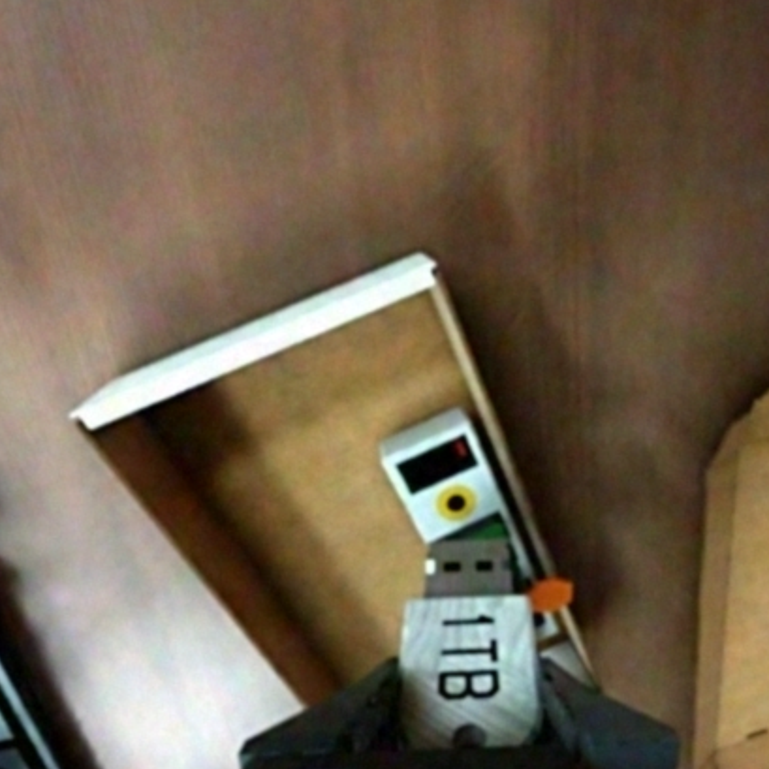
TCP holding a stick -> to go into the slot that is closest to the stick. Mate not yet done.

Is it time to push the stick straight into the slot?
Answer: Not yet. Tilt the stick's tail end 13° right and 6° toward the camera, pivoting on its leading end. Twist it 20° counterclockwise, as seen from its tail end. Then push it straight in.
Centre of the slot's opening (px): (437, 464)
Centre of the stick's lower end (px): (468, 549)
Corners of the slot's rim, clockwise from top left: (399, 465), (463, 437), (475, 463), (412, 491)
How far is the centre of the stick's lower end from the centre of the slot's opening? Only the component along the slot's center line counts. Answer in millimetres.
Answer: Unclear at this size: probably 70 to 105 mm. A closer look would settle it.
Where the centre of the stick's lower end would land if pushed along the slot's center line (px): (437, 465)
